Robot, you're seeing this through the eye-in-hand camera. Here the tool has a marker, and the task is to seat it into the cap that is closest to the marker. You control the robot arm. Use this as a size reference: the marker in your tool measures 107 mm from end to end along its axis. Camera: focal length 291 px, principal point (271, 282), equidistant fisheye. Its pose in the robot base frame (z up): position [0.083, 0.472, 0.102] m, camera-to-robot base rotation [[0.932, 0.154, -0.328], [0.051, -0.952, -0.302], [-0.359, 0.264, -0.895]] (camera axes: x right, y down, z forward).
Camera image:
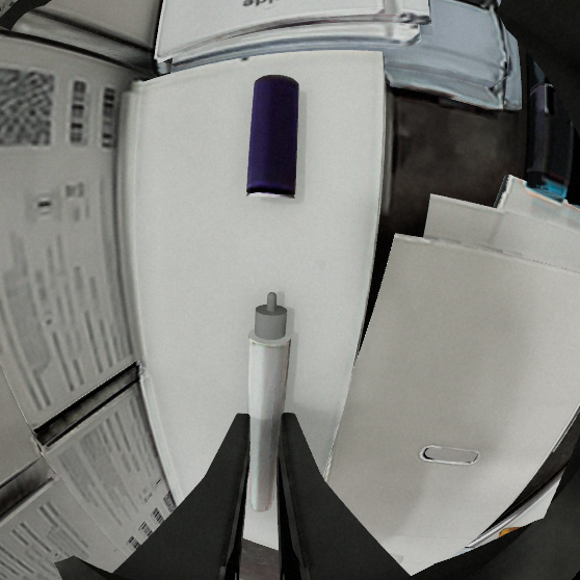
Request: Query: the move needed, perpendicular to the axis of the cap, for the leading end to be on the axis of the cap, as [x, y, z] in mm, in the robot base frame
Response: [-1.7, 0.0, 0.5]
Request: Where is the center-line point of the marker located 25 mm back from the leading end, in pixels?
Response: (268, 367)
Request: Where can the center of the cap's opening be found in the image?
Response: (270, 196)
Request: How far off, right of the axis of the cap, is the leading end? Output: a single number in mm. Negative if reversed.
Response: +2
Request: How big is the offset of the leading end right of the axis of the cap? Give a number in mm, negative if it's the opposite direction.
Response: +2
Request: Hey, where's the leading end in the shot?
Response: (272, 292)
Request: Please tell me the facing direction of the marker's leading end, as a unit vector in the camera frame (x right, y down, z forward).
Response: [0.05, -0.96, -0.26]
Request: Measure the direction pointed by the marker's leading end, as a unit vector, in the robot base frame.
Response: [-0.01, 1.00, -0.04]
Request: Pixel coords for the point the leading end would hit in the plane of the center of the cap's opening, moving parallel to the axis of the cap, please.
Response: (277, 197)
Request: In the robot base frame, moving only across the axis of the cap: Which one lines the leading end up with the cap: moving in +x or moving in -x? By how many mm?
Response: 2 mm -x
